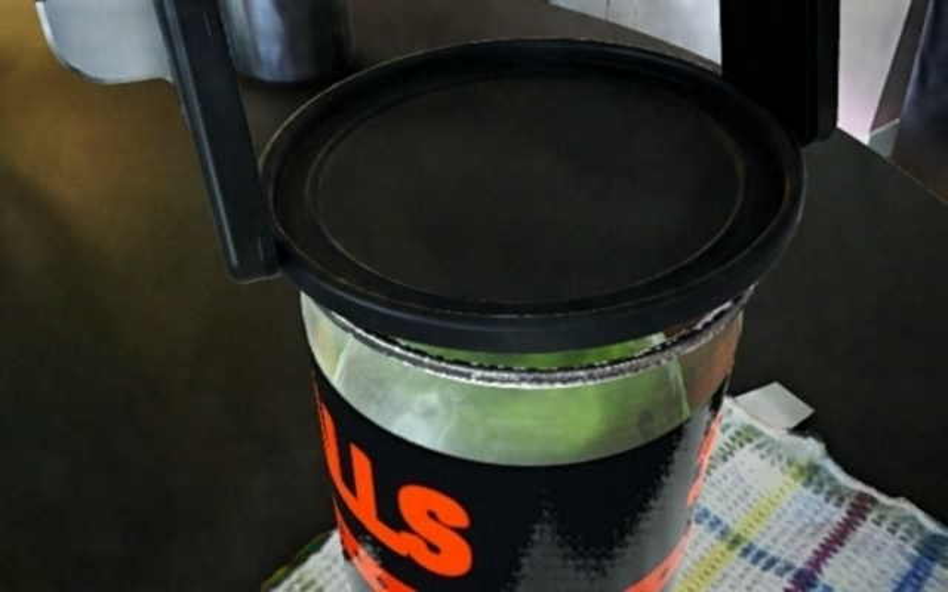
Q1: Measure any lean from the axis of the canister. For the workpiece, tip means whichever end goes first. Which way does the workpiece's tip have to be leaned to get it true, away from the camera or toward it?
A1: Away

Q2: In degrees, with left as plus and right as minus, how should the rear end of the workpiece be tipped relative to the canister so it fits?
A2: -3.4°

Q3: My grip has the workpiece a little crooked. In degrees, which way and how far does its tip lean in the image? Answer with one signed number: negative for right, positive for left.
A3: -3.4°

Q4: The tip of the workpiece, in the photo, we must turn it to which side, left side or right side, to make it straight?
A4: left
